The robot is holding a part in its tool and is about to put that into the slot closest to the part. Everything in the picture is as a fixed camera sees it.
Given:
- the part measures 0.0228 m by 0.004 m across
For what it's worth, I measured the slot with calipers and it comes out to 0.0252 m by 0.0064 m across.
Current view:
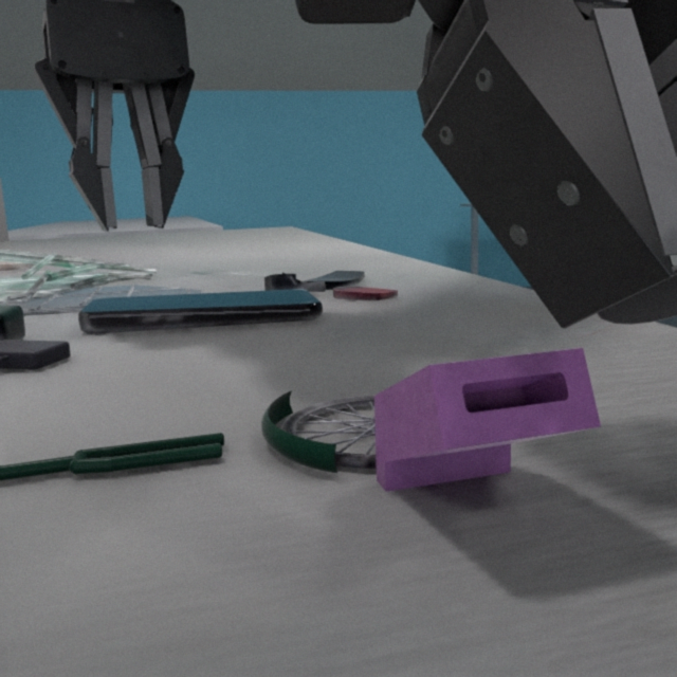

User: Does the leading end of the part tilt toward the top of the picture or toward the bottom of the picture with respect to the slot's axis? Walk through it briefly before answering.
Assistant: Leading end at [625, 316]
10 mm back along its center line: [659, 288]
If it were straight, that would be at [664, 300]
The difference has a component of 12.9 px toward the top of the picture
At about 6.18 px/mm, that's 12.9 / 6.18 = 2.1 mm
Its rear end leans asin(2.1 / 10) = 12° that way, so its leading end points toward the bottom of the picture
=> Down

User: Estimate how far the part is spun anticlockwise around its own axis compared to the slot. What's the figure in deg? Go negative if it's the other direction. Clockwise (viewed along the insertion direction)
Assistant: -4

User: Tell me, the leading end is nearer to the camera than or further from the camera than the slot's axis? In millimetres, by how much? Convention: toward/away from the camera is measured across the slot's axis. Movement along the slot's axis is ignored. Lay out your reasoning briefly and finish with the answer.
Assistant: Leading end at [625, 316], slot at [516, 392]
Gap along the axis ≈ 33.5 mm
Pushed straight in, it lands at [531, 356]
Its miss has a component of 27.8 px further from the camera
Scale that way ≈ 3.99 px/mm
Offset = 27.8 / 3.99 = 7.0 mm
=> Further, 7.0 mm
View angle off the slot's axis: 29°
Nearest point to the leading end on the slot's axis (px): [608, 361]
